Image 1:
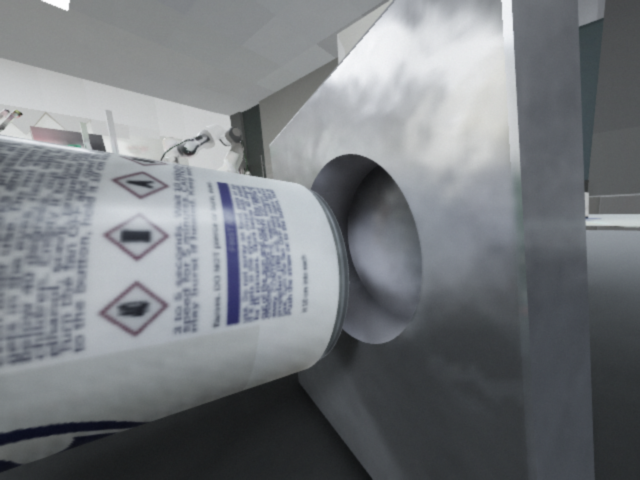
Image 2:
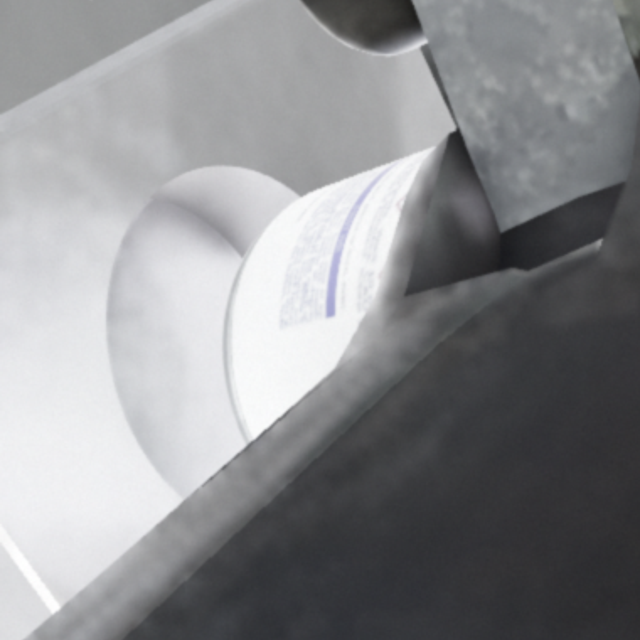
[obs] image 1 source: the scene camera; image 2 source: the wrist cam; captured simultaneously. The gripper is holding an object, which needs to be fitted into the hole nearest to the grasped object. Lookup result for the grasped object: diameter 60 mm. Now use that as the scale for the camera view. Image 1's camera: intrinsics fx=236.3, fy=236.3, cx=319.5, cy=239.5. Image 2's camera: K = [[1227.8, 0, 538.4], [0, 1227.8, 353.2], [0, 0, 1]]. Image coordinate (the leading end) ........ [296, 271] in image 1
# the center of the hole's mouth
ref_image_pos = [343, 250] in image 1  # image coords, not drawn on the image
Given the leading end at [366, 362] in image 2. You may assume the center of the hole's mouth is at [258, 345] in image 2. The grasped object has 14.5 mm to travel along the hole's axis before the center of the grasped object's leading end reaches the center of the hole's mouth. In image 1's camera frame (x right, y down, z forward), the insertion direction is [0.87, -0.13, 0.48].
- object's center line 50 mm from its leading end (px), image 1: [106, 285]
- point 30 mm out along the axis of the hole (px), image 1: [256, 266]
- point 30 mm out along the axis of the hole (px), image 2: [395, 317]
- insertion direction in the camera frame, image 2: [-0.84, 0.14, 0.53]
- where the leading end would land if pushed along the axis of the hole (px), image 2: [303, 374]
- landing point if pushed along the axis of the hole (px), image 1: [331, 264]
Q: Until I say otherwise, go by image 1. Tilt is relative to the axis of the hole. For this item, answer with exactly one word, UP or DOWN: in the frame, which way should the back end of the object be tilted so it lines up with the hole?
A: DOWN
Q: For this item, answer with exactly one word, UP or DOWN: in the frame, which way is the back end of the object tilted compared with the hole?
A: UP
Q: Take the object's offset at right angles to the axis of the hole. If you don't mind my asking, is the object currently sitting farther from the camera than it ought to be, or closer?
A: farther
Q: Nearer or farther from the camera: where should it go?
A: nearer
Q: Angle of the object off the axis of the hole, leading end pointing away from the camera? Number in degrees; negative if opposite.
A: 6
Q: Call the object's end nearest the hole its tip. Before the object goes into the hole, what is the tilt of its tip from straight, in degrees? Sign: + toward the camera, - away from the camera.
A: -6°
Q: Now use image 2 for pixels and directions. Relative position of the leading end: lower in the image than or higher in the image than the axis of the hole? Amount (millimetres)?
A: lower, 6.3 mm
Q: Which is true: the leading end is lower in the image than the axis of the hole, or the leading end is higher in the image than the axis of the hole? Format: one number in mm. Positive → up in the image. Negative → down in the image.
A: -6.3
